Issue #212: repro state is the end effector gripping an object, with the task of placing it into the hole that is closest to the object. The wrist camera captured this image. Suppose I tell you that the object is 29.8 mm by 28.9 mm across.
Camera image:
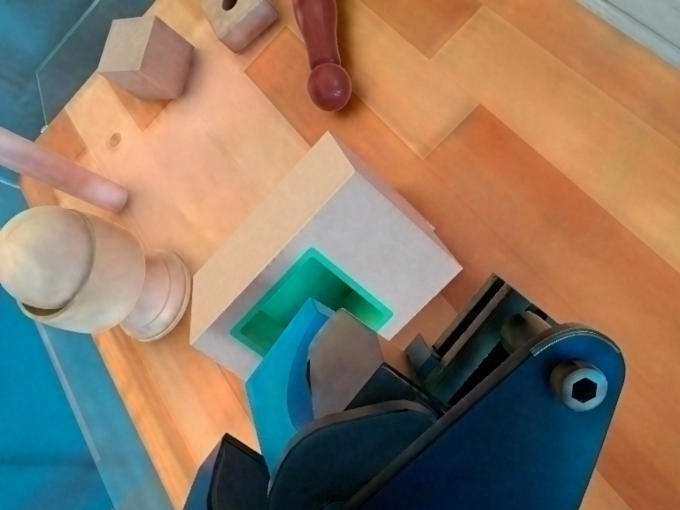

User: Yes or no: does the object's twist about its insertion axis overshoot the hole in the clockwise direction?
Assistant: No
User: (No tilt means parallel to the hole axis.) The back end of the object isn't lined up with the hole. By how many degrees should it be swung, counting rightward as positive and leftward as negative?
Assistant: -5°
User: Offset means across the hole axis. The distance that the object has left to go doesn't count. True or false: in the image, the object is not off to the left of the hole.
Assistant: False
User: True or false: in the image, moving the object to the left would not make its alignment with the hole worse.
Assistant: False
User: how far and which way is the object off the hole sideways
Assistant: 1.4 mm left
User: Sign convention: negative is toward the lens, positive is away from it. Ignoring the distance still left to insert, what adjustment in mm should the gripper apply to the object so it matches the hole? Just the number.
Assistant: -2.7
